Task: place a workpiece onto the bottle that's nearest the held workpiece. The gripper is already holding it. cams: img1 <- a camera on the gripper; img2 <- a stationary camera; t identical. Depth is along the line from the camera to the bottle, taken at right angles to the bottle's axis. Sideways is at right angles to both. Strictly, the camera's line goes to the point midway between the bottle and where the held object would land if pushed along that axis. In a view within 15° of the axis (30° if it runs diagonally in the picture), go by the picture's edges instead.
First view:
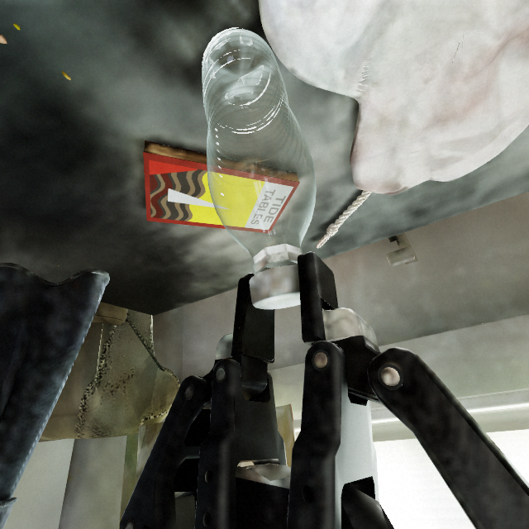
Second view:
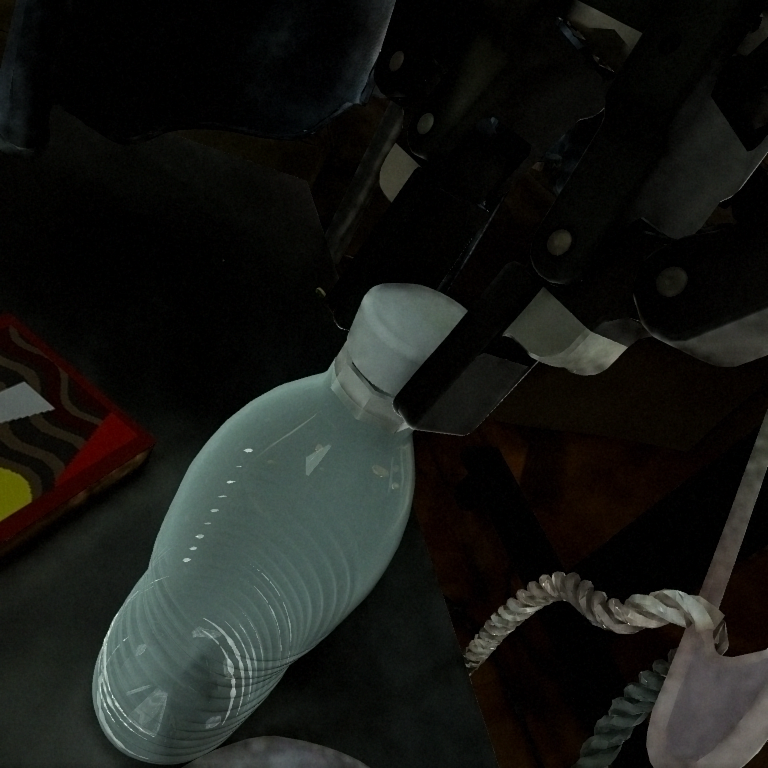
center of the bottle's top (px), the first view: (280, 272)
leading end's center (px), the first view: (280, 277)
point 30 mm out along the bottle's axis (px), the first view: (292, 335)
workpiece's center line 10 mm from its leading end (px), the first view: (284, 298)
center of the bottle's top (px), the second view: (393, 367)
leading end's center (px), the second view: (408, 360)
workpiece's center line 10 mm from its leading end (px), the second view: (425, 326)
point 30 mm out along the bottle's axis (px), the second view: (463, 265)
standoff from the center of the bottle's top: 3.4 mm
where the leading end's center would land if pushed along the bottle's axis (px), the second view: (400, 370)
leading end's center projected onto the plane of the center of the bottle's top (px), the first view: (279, 270)

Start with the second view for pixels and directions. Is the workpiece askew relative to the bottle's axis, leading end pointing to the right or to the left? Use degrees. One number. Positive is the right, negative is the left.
7

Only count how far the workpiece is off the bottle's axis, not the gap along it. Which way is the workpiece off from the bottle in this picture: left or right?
right

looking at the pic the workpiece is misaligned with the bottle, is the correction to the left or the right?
to the left

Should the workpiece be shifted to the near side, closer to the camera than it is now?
Yes

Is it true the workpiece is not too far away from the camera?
No
